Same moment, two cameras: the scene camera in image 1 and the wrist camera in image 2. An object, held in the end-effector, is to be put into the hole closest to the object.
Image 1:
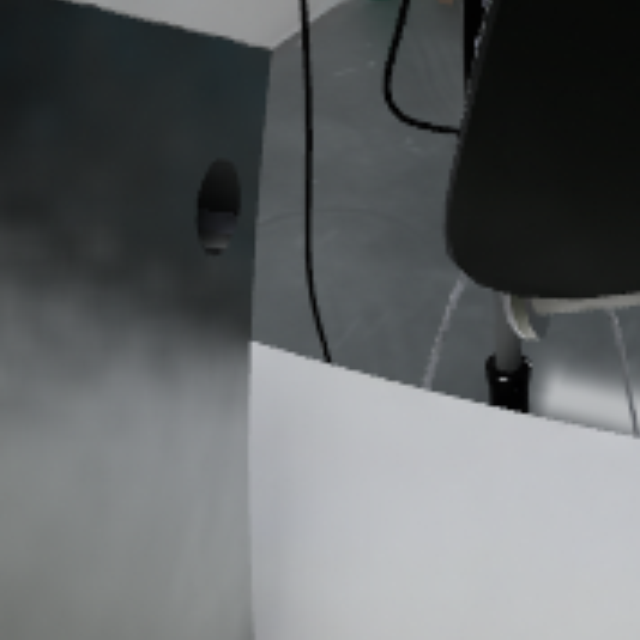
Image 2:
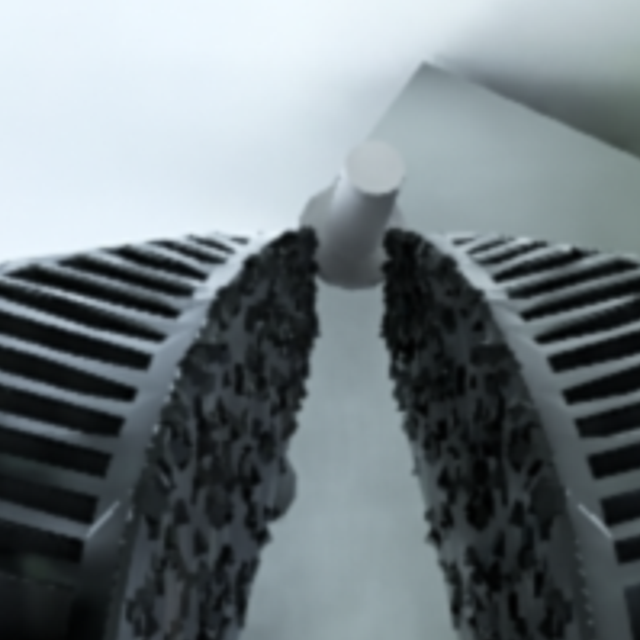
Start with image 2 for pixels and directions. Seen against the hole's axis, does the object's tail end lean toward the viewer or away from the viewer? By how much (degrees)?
toward, 14°

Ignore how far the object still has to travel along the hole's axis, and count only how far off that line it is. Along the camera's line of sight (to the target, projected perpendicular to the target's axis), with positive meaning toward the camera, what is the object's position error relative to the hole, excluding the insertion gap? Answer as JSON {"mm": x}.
{"mm": -2.0}
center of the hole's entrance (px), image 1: (219, 207)
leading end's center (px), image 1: (510, 291)
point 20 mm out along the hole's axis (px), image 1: (449, 237)
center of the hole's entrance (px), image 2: (242, 481)
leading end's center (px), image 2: (348, 246)
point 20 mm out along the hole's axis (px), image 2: (275, 310)
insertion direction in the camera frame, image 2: [-0.16, 0.70, 0.69]
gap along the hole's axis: 25.6 mm
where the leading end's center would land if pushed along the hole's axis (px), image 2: (298, 470)
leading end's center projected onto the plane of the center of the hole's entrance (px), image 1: (199, 248)

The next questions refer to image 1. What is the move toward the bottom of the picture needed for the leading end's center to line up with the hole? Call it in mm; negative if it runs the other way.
-3.6
